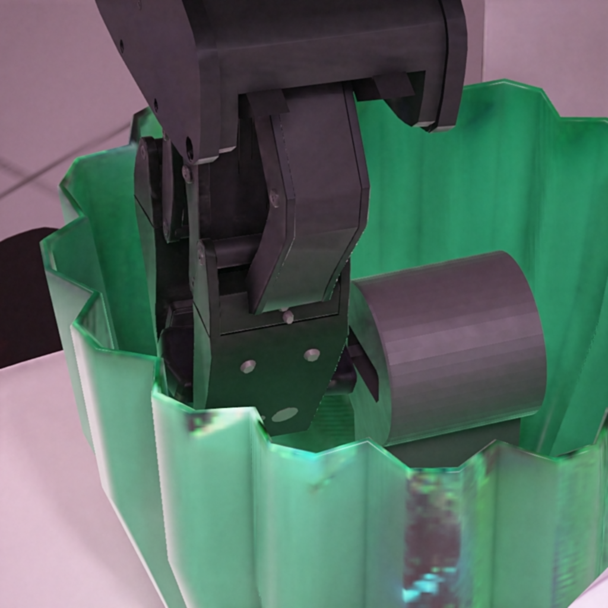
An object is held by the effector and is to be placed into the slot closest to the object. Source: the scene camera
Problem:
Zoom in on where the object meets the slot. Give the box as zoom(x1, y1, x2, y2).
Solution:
zoom(150, 210, 450, 510)
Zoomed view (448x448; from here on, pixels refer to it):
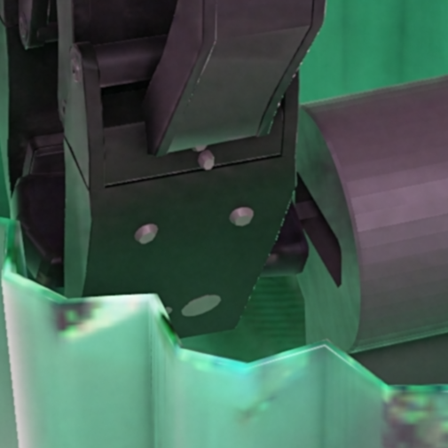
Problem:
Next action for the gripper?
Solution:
Tilt the object's tail end 8° down in the image and 7° away from the camera, pivoting on its leading end. Roll it 13° counterclockwise, as seen from its tail end. Shift the object 2 mm down in the image and 4 mm toward the camera. Then guide it straight in.
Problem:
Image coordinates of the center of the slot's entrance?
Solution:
[317, 229]
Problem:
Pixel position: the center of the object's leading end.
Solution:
[293, 218]
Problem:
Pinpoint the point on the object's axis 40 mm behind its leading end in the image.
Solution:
[48, 230]
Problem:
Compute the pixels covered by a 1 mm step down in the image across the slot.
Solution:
6.5
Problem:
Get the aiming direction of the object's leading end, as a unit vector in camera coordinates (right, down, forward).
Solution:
[0.93, -0.04, 0.36]
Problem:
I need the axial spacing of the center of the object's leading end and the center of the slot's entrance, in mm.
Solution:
3 mm
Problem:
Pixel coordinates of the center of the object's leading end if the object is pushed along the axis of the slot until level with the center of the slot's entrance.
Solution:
[308, 215]
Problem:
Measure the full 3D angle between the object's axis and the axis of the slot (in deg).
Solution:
11°
